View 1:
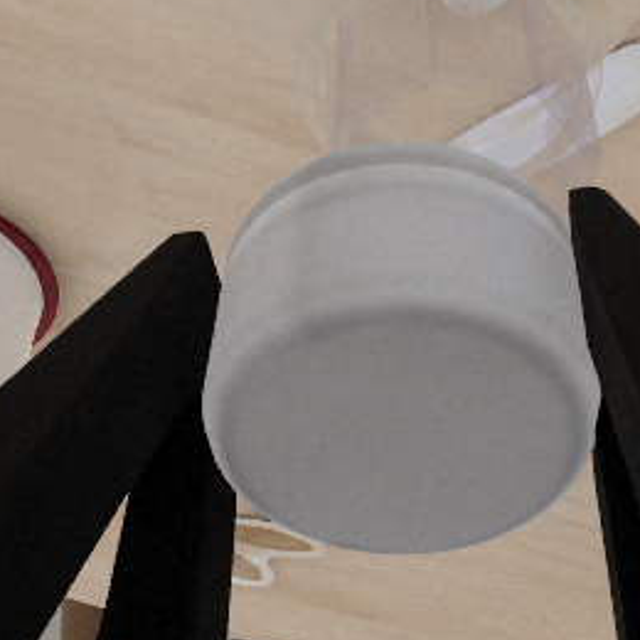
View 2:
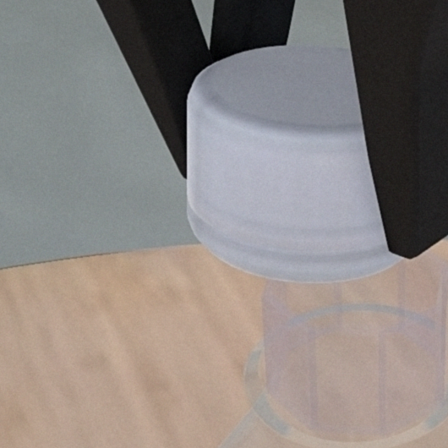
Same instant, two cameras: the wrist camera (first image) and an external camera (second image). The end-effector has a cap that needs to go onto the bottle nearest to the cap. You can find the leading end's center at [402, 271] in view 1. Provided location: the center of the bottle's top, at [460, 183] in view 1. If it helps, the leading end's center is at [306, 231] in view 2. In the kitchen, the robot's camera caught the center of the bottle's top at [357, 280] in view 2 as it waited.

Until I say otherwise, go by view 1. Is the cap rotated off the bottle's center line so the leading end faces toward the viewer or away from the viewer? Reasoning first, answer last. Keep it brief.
If it were straight, the cap would be seen about 47° from end-on
It's seen about 40° from end-on
Its tail end leans 47 - 40 = 7° toward the viewer, so its leading end points away from the viewer
Answer: Away
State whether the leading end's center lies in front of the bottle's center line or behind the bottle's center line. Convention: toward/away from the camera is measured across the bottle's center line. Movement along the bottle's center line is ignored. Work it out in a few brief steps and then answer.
View 1: leading end at [402, 271], bottle at [460, 183]
View 2: leading end at [306, 231], bottle at [357, 280]
Let g be the gap along the axis, d the offset away from view 1's camera, and s the offset to the right in view 1
s ≈ -5.8 mm
In view 1 it looks 7.8 mm out along the axis: 0.69 g + 0.73 d + 0.03 s = 7.8
In view 2 it looks 6.7 mm out along the axis: 0.82 g - 0.43 d - 0.37 s = 6.7
Solving: g = 7.5 mm, d = 3.8 mm
Answer: Behind
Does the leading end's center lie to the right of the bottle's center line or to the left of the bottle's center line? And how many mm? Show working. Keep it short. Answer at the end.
Leading end at [402, 271], bottle at [460, 183]
Gap along the axis ≈ 7.6 mm
Pushed straight on, it lands at [401, 214]
Its miss has a component of 60.7 px to the left
Scale that way ≈ 10.46 px/mm
Offset = 60.7 / 10.46 = 5.8 mm
Answer: 5.8 mm left
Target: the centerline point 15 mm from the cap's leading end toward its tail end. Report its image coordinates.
[402, 388]
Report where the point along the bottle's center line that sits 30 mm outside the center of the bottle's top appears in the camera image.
[476, 446]
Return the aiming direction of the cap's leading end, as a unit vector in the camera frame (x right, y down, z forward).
[0.09, -0.64, 0.76]
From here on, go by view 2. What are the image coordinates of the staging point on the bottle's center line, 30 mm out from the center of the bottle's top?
[354, 87]
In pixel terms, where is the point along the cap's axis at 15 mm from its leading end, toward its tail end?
[311, 130]
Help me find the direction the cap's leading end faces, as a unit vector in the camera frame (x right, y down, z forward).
[-0.06, 0.89, 0.45]
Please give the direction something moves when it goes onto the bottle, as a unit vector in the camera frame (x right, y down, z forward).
[0.01, 0.84, 0.54]
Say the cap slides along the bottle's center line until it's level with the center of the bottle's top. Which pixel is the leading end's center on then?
[308, 277]
